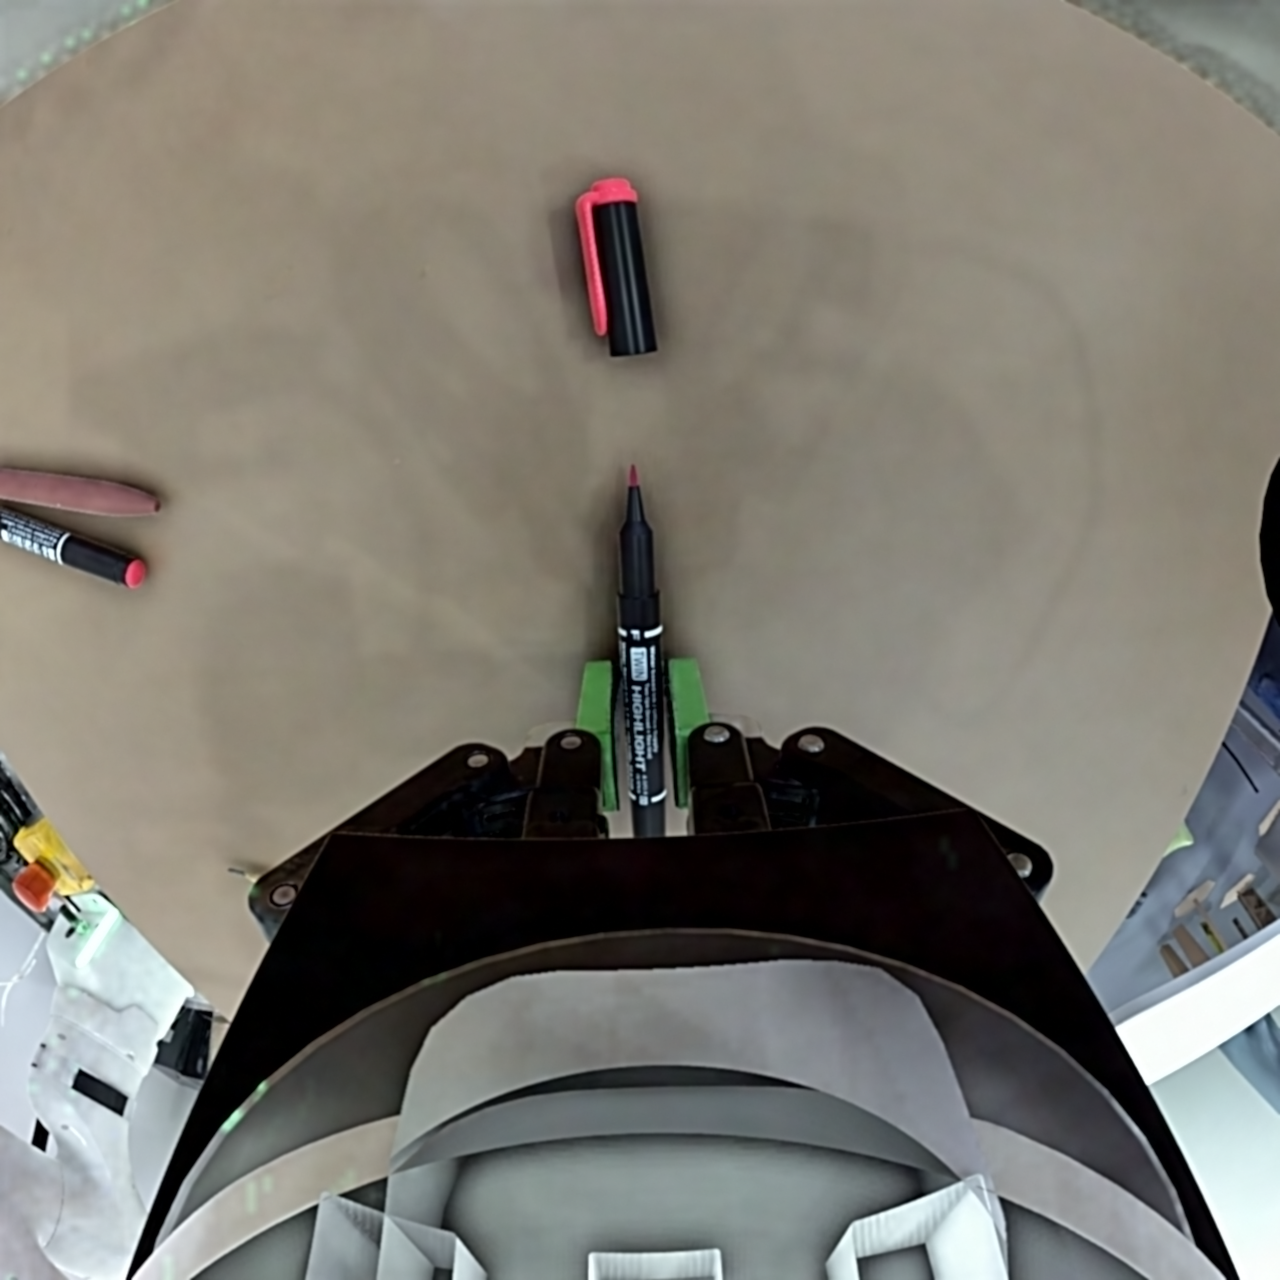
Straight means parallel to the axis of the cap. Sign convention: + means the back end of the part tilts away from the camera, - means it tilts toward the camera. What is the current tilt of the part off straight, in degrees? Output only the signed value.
-7
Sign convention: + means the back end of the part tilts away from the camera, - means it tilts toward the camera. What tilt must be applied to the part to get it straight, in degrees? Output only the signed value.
+7
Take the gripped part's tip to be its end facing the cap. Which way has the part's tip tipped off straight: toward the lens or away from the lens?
Away from the lens, by 7°.
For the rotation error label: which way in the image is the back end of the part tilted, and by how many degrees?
Left, 5°
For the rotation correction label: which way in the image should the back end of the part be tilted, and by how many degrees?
Right, 5°
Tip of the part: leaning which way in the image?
Right
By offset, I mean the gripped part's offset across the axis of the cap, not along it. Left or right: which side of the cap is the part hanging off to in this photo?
left
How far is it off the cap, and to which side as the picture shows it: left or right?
4 mm to the left
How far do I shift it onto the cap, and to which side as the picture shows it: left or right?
4 mm to the right
